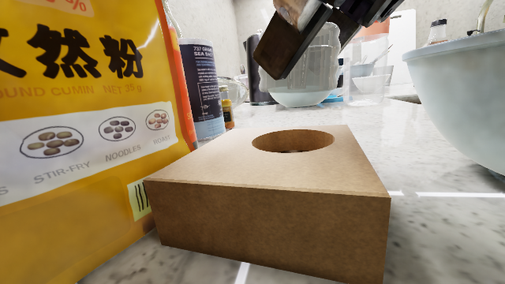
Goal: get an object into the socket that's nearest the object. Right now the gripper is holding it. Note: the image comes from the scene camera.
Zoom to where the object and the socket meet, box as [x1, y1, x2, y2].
[210, 20, 390, 200]
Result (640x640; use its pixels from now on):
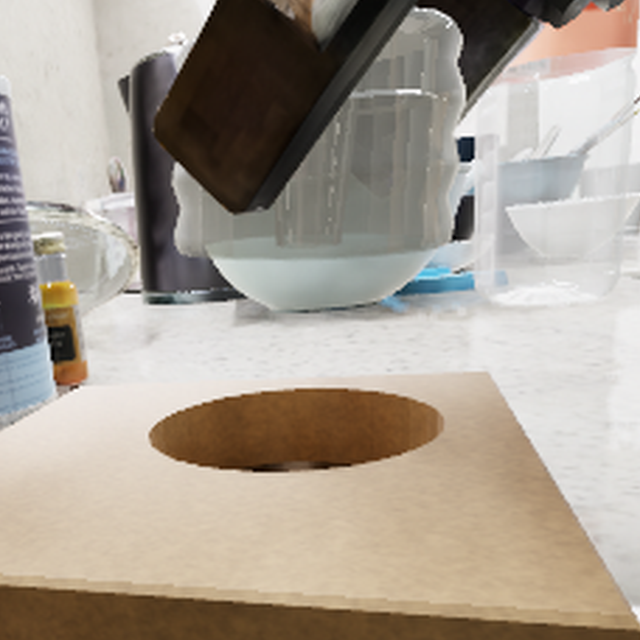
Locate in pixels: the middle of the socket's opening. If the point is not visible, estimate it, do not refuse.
(290, 422)
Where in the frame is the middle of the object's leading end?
(307, 246)
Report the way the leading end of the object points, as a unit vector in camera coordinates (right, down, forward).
[0.05, 0.94, 0.33]
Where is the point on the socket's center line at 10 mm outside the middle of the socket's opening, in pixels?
(287, 366)
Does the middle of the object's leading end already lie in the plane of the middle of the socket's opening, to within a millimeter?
No
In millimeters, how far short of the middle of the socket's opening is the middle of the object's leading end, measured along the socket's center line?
29.4 mm
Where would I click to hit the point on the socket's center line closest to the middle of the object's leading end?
(281, 252)
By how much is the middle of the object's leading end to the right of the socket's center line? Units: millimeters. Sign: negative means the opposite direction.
4.5
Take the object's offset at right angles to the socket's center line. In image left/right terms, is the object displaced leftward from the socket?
No
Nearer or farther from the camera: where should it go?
nearer
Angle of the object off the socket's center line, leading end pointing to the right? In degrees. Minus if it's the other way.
-3.8
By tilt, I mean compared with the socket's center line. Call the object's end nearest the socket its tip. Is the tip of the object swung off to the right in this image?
No.
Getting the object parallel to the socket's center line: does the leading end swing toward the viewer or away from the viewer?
Toward
